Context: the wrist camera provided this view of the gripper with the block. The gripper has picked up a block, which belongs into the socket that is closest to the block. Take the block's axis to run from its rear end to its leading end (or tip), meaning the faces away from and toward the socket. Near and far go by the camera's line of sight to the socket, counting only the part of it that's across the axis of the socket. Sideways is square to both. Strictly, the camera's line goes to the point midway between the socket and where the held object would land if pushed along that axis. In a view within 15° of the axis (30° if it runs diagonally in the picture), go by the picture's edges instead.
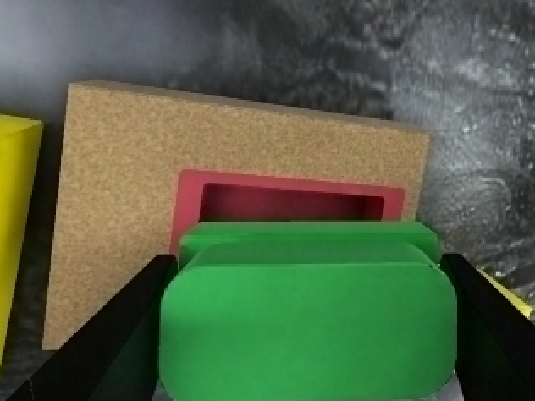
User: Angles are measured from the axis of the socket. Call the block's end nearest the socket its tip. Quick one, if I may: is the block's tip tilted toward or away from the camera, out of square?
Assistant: Away
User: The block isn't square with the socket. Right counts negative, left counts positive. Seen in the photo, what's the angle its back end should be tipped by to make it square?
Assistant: -7°
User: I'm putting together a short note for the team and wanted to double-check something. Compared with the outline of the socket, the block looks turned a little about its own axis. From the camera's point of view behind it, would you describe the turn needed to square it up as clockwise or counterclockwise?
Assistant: Clockwise
